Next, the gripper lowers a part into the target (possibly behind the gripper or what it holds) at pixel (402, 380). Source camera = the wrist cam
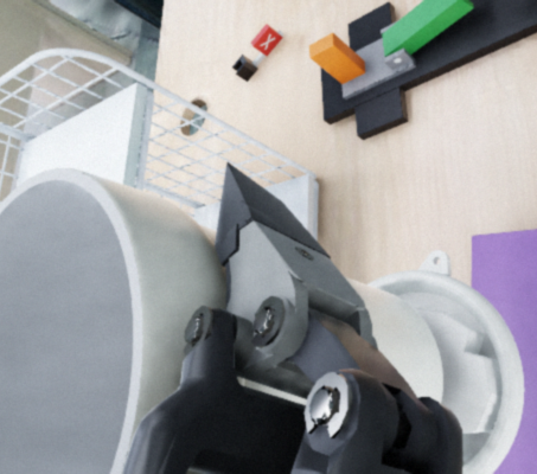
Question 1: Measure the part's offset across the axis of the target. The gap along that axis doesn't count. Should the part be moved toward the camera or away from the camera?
toward the camera
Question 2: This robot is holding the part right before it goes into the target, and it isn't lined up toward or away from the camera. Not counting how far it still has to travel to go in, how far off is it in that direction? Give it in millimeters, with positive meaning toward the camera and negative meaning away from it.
-10 mm
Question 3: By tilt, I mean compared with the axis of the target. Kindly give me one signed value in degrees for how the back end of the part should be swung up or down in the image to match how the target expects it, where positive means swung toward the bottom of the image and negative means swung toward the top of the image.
-4°
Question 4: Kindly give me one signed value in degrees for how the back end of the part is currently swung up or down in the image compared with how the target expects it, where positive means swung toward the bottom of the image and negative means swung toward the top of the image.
+4°
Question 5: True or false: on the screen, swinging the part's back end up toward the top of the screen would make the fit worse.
False
